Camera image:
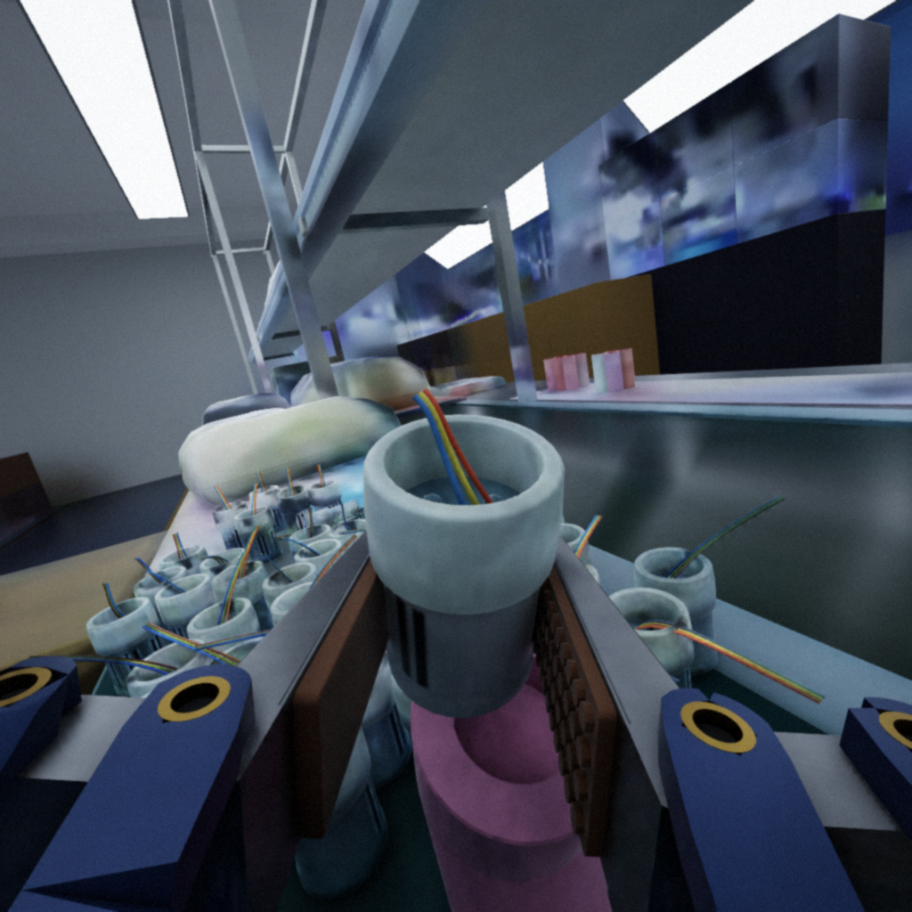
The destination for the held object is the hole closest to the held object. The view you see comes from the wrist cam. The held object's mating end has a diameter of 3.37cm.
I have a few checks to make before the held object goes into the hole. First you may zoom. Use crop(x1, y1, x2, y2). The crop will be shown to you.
crop(240, 290, 770, 820)
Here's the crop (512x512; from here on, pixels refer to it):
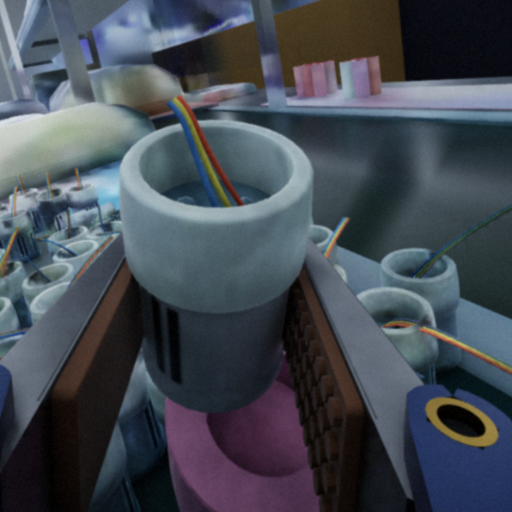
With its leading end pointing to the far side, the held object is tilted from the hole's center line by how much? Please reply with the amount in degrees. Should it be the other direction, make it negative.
-3
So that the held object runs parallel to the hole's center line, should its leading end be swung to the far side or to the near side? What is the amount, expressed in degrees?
3° to the far side
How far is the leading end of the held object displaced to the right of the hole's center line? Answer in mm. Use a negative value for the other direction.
-15
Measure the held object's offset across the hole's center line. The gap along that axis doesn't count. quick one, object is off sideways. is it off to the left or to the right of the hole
to the left
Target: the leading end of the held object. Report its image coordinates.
(212, 343)
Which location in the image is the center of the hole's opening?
(265, 405)
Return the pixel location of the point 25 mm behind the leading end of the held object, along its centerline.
(214, 269)
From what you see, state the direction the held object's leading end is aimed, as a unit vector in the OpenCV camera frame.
[-0.01, 0.86, 0.51]
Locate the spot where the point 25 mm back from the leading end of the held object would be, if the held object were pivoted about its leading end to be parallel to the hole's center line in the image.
(213, 274)
